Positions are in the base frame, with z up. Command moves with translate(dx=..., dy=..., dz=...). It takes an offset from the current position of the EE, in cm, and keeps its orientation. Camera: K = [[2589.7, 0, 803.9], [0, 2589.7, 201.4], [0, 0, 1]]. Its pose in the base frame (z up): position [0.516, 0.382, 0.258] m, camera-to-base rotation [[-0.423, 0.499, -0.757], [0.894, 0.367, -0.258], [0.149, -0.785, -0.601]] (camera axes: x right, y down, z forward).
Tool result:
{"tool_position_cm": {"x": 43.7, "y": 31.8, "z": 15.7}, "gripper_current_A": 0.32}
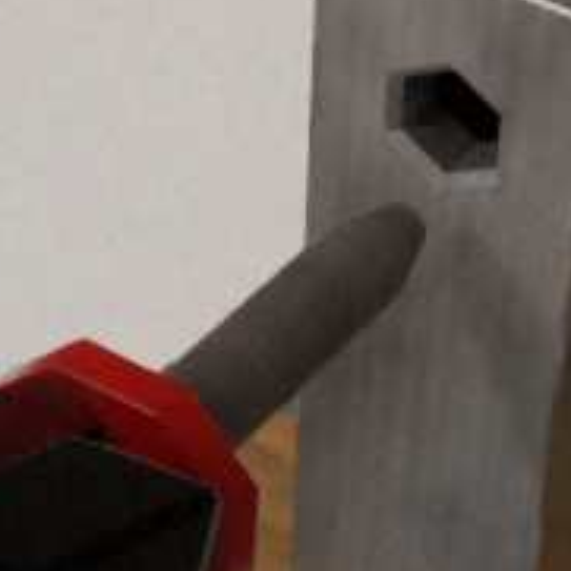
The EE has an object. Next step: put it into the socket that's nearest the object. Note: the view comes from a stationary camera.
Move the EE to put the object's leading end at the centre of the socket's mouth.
translate(dx=-0.5, dy=0.0, dz=0.5)
